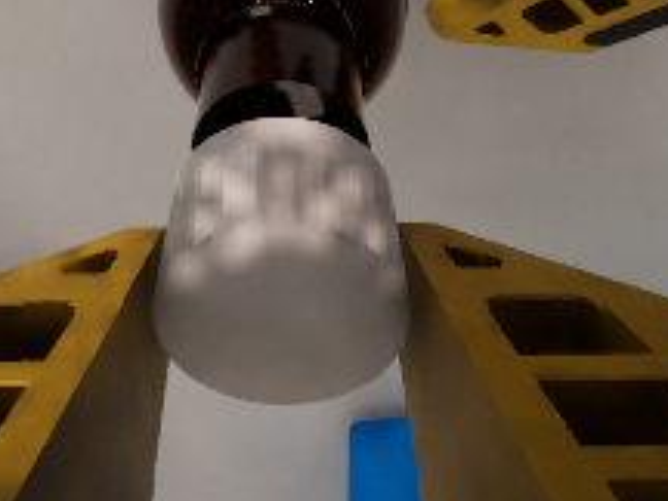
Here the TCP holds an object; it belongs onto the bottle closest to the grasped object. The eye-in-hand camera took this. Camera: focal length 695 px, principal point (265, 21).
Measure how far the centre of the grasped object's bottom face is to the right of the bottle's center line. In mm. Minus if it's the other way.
0

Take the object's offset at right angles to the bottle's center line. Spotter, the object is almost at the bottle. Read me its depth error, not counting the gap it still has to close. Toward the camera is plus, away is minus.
-3 mm

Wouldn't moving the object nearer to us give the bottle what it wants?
Yes

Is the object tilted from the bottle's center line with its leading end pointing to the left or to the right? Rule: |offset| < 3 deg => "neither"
neither

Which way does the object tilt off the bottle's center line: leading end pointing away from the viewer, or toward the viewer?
away

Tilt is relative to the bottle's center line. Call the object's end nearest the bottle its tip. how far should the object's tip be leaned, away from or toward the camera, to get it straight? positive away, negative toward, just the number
-1.9°
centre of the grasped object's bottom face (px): (282, 204)
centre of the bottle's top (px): (280, 154)
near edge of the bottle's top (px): (281, 80)
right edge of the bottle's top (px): (371, 155)
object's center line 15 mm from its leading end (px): (281, 295)
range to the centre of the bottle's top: 10.1 cm
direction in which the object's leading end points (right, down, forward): [0.03, -0.48, 0.88]
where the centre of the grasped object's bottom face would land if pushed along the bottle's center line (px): (282, 168)
